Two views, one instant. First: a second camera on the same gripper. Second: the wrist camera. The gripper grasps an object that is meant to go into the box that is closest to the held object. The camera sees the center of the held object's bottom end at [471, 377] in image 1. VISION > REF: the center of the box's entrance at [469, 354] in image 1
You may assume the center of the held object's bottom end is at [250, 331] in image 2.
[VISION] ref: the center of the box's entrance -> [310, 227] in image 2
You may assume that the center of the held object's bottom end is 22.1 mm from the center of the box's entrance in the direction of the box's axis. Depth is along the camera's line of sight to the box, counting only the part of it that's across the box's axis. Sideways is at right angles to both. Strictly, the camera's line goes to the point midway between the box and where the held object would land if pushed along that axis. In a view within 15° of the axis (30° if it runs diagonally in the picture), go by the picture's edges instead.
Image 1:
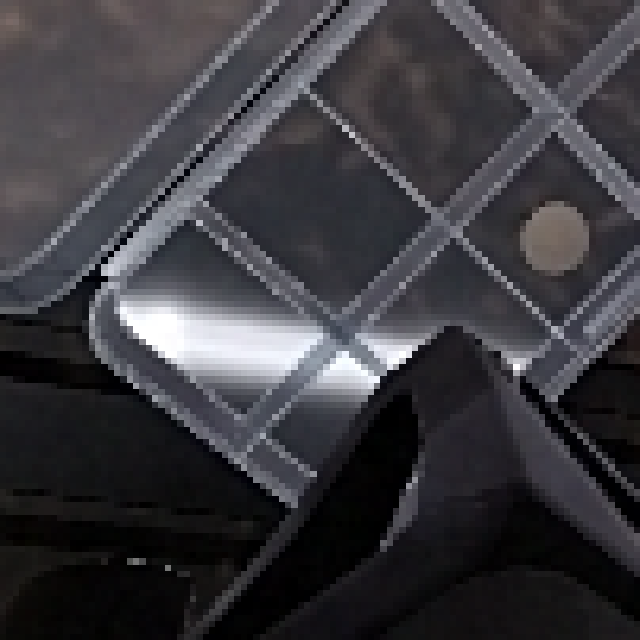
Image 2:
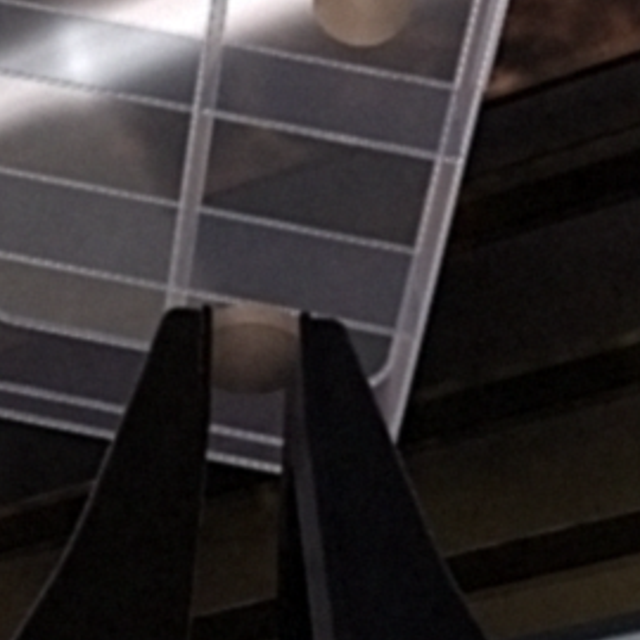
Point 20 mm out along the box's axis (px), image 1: [491, 389]
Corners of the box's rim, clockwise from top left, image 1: [454, 235], [585, 361], [483, 465], [347, 347]
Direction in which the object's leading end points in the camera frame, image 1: [-0.14, -0.58, 0.81]
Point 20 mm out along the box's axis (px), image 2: [291, 323]
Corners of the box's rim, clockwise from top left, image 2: [198, 113], [457, 163], [415, 334], [173, 286]
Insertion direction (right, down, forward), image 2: [0.12, -0.45, 0.88]
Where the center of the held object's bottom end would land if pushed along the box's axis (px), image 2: [276, 223]
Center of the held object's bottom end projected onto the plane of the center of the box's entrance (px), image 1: [449, 340]

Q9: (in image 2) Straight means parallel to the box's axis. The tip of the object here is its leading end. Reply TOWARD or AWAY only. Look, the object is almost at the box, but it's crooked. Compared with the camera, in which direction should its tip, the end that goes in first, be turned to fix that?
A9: AWAY

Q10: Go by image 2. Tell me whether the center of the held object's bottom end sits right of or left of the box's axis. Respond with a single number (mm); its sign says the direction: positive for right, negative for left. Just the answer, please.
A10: -4.0

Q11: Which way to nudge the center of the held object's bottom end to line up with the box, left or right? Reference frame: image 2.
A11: Right

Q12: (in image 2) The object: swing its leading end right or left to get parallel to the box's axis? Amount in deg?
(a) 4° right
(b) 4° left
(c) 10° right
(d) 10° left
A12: c

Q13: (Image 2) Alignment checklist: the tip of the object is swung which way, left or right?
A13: left

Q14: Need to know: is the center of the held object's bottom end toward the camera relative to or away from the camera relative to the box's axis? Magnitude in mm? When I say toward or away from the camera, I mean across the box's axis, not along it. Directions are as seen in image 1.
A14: 3.8 mm toward
